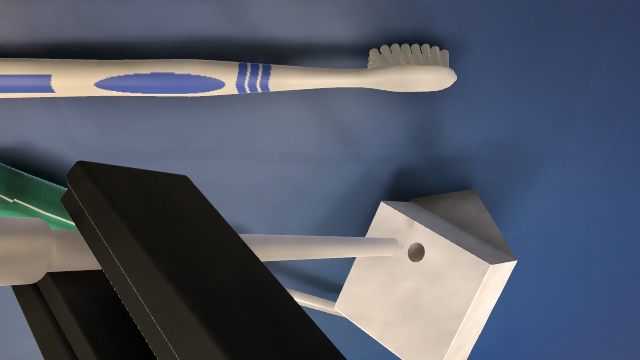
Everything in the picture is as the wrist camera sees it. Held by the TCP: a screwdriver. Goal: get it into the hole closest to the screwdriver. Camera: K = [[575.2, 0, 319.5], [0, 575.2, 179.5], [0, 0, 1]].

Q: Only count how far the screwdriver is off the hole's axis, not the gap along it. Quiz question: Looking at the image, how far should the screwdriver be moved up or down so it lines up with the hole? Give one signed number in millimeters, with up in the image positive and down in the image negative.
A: -3 mm
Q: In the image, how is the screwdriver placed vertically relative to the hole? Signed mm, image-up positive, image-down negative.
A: +3 mm
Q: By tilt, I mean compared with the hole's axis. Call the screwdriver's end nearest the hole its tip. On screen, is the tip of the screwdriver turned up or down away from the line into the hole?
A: down
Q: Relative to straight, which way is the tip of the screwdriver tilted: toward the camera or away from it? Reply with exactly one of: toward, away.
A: away
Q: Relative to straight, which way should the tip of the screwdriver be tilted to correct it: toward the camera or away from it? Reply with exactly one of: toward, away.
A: toward
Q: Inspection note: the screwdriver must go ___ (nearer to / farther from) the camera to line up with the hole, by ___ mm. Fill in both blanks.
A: Nearer to, 2 mm
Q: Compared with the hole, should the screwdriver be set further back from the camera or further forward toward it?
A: Further forward
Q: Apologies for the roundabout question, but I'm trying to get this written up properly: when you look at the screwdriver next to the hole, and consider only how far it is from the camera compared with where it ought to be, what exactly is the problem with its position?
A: It's too far from the camera
